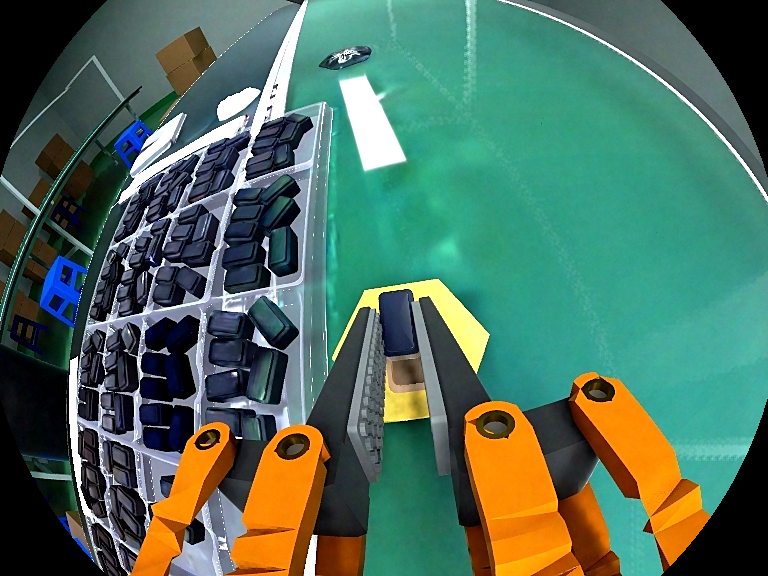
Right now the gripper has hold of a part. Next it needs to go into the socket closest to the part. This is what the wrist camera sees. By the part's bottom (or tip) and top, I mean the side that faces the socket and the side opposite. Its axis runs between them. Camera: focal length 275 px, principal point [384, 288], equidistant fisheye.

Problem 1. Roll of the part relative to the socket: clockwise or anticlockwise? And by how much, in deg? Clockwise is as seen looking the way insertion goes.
clockwise, 1.4°
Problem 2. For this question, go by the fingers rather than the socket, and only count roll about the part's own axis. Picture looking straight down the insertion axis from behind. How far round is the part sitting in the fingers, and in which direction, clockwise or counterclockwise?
2.2° clockwise
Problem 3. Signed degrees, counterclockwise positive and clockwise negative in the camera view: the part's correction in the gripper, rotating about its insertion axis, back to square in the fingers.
2.2°
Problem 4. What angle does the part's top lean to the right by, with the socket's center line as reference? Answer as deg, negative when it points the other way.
-1.0
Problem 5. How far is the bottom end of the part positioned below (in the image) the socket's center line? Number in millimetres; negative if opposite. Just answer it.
-8
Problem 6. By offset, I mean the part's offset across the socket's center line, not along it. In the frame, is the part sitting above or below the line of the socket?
Above
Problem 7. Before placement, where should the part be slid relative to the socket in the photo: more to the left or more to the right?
It should be slid more to the right.
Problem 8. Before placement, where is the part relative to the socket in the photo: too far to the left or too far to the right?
It's too far to the left.
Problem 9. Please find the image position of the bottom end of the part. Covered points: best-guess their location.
[401, 328]
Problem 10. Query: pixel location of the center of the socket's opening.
[410, 347]
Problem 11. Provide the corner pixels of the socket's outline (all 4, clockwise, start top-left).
[385, 317], [425, 310], [437, 380], [393, 386]
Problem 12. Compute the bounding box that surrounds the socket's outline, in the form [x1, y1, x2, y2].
[385, 310, 437, 386]
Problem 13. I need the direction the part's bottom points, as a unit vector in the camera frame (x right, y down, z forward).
[0.16, 0.40, 0.90]
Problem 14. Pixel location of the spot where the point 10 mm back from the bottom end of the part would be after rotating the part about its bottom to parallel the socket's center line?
[399, 322]
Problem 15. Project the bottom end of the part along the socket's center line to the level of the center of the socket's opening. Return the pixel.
[401, 329]
